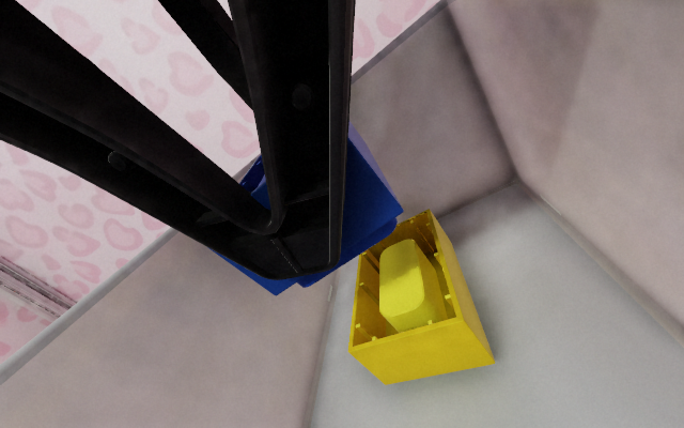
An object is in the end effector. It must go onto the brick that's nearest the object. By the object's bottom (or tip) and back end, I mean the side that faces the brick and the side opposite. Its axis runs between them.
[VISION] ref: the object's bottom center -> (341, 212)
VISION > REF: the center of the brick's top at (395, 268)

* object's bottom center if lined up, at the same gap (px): (346, 207)
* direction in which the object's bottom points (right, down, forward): [0.62, 0.66, 0.43]
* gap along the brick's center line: 27.1 mm
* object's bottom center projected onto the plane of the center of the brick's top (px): (391, 273)
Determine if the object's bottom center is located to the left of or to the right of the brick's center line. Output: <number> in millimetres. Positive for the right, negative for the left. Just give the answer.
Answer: -2.0
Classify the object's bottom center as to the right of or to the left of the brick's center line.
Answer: left
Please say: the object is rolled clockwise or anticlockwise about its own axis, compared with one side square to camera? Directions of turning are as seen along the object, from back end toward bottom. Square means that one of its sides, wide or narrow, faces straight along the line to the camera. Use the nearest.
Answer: clockwise
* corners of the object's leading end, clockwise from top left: (309, 204), (368, 159), (402, 228), (300, 293)
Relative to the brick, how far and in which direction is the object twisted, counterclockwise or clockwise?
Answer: It's twisted 10° counterclockwise.
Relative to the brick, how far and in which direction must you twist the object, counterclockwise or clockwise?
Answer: Twist it 10° clockwise.
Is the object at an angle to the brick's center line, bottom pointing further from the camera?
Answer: yes
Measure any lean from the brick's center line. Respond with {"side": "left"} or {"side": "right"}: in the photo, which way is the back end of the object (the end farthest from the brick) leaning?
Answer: {"side": "left"}
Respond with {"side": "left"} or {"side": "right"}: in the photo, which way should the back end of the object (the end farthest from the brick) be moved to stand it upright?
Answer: {"side": "right"}
